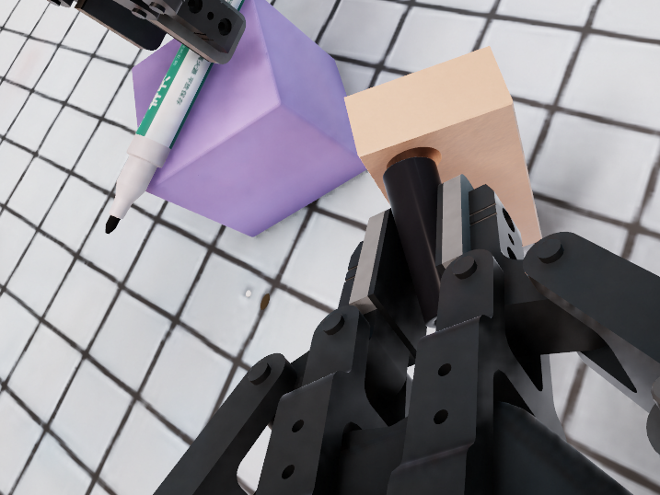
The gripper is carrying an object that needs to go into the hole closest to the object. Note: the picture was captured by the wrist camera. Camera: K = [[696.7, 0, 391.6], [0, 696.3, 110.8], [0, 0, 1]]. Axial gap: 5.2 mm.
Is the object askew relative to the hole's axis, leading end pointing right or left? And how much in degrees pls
0°

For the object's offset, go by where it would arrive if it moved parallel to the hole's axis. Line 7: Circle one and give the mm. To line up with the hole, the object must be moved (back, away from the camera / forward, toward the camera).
Back, away from the camera, 5.7 mm

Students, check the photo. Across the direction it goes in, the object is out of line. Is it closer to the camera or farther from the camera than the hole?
Closer

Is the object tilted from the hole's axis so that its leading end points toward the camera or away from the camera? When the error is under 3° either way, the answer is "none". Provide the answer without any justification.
none
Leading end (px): (409, 171)
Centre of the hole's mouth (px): (414, 163)
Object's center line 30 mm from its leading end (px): (439, 274)
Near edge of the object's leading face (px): (405, 158)
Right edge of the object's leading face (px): (435, 163)
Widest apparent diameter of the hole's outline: 57 px
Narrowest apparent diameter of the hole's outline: 28 px
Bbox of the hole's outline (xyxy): [386, 146, 441, 178]
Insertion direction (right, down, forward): [-0.23, -0.79, 0.57]
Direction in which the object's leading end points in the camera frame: [-0.24, -0.81, 0.54]
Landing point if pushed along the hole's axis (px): (404, 155)
